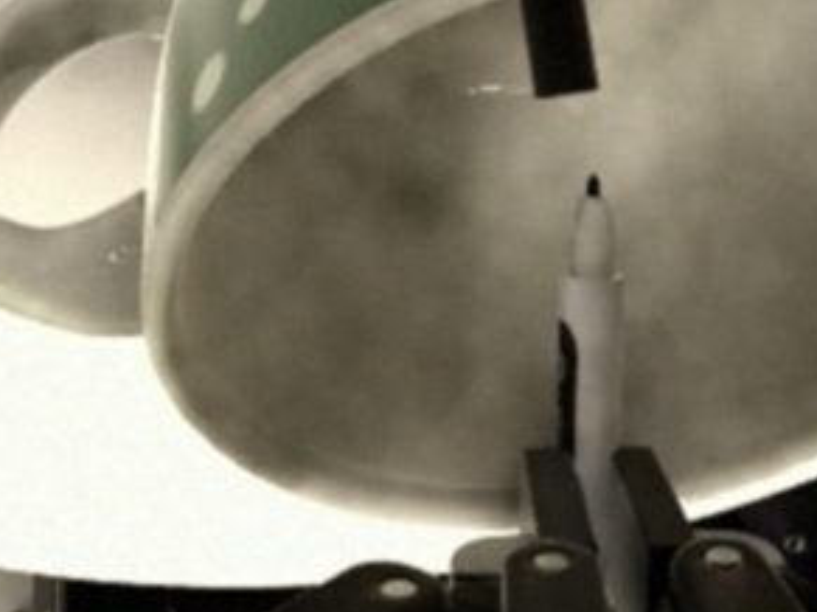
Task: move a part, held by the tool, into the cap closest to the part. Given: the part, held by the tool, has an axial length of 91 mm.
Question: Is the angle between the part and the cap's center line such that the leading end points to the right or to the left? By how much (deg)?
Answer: Right, 9°

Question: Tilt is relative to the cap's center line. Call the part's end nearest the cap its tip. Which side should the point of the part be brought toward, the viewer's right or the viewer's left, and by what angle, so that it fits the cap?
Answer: The viewer's left, 9°

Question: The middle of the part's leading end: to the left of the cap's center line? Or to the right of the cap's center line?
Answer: Right

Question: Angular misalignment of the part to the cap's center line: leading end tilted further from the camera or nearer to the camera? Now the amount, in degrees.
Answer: Further, 4°

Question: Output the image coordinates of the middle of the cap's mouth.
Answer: (567, 95)

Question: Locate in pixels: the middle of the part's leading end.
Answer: (593, 171)

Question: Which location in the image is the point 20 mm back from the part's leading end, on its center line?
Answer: (591, 302)

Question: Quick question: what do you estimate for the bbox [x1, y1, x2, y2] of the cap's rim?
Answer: [543, 91, 591, 99]

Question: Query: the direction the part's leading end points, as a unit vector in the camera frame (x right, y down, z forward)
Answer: [0.01, -0.99, -0.12]

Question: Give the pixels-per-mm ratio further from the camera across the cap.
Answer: 0.1

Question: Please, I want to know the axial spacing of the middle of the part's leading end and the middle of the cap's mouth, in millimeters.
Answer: 12 mm

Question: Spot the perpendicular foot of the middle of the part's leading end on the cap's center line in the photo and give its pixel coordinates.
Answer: (579, 173)

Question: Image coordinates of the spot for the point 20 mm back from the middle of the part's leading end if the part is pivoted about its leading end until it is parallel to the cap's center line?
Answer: (612, 299)

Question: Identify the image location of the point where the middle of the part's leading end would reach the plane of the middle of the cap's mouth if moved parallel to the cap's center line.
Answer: (581, 93)
